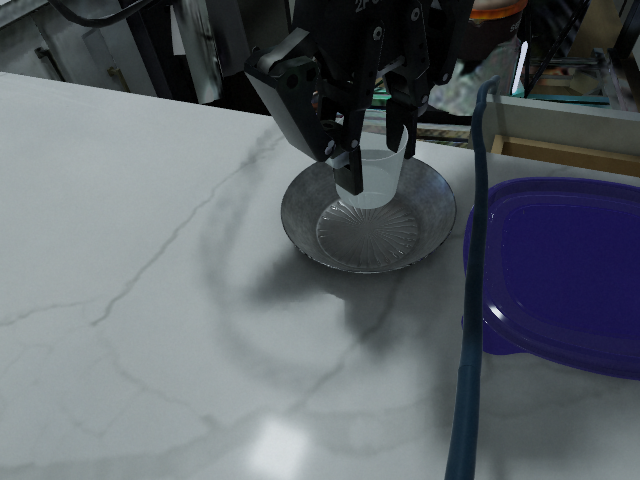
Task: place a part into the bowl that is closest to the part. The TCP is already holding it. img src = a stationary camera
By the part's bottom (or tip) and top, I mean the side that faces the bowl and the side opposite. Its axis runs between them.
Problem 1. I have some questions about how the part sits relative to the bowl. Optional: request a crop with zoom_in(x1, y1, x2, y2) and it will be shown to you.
zoom_in(200, 60, 490, 350)
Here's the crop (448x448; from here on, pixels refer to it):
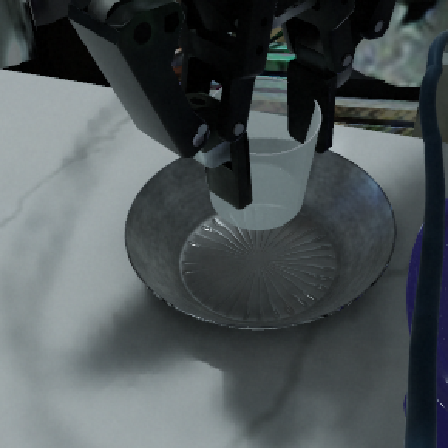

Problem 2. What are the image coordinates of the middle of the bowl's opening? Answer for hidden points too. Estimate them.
(257, 220)

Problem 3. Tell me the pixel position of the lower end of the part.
(256, 195)

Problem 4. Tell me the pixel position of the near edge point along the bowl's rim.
(258, 326)

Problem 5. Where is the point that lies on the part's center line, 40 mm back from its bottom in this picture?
(261, 130)

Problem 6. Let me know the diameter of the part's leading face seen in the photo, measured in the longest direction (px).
93 px

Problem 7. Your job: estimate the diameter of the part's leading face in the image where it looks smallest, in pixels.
69 px

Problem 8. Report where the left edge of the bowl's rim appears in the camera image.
(127, 222)

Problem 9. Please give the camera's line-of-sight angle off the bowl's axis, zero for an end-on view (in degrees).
46 degrees

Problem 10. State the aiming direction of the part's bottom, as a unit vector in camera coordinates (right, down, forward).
[0.03, 0.58, 0.82]

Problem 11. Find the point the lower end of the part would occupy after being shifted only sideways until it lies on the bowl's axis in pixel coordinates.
(257, 182)

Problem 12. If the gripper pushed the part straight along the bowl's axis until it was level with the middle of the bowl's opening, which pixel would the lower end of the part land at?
(256, 233)

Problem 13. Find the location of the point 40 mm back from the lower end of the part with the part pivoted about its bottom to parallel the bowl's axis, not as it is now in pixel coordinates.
(255, 123)

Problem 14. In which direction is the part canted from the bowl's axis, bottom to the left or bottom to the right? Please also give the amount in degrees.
Left, 3 degrees

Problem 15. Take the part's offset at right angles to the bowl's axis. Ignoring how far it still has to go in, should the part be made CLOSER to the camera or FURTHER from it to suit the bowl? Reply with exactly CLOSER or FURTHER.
FURTHER

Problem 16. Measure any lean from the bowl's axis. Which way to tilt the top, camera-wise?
Away from the camera.

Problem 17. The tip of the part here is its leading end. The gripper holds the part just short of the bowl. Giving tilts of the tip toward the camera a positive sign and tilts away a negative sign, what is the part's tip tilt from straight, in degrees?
-6°

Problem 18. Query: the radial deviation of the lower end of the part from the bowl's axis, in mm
9 mm
